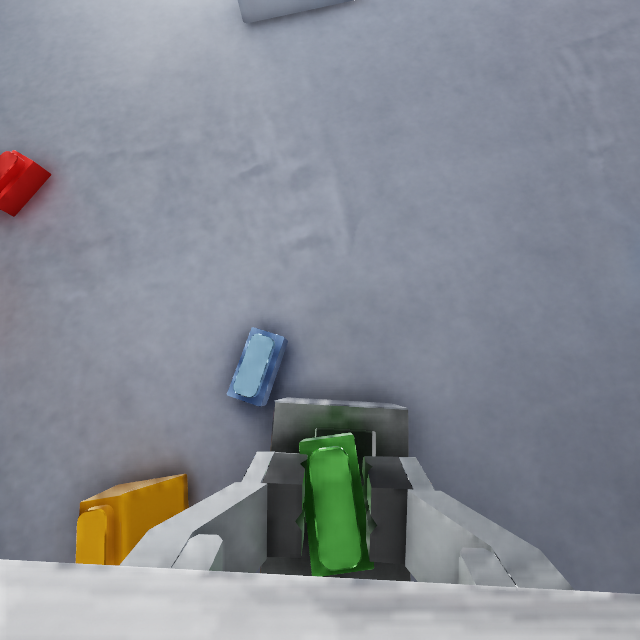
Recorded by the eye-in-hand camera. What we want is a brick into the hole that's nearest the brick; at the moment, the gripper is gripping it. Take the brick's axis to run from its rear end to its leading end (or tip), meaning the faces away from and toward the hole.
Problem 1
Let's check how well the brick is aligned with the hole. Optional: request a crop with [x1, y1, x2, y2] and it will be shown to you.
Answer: [200, 380, 440, 620]
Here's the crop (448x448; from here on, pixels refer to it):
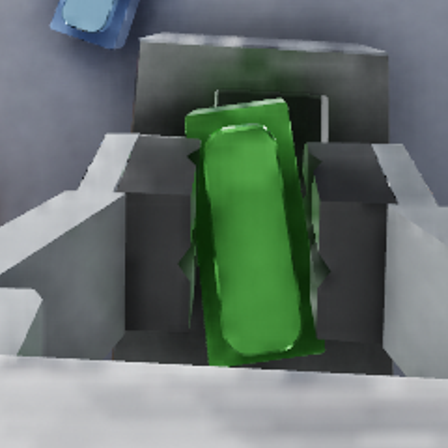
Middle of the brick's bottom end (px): [250, 209]
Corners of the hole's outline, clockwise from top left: [215, 88], [328, 95], [326, 325], [203, 314]
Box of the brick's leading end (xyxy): [189, 97, 318, 335]
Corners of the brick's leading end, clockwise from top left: [189, 110], [283, 97], [318, 320], [212, 335]
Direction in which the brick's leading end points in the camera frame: [0.04, 0.33, 0.94]
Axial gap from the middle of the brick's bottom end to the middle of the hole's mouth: 9 mm
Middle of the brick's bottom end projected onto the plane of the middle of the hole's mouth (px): [250, 191]
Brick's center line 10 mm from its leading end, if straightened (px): [250, 234]

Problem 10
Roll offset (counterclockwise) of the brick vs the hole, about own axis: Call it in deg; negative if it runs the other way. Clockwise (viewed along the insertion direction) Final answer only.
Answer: 11

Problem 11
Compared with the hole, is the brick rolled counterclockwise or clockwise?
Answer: Counterclockwise

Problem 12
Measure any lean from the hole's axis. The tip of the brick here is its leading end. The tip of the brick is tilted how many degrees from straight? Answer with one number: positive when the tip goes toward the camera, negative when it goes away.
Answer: -6°

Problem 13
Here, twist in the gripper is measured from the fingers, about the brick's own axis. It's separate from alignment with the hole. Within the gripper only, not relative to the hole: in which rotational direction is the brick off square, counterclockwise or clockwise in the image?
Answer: Counterclockwise

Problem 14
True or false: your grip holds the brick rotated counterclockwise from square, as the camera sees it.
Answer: True

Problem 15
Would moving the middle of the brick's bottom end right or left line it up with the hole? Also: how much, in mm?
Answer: 3 mm right

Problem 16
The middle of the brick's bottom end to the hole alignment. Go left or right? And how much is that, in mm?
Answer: 3 mm right

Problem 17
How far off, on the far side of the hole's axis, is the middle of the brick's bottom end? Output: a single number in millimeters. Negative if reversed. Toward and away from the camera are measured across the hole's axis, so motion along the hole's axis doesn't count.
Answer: -2
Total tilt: 6°
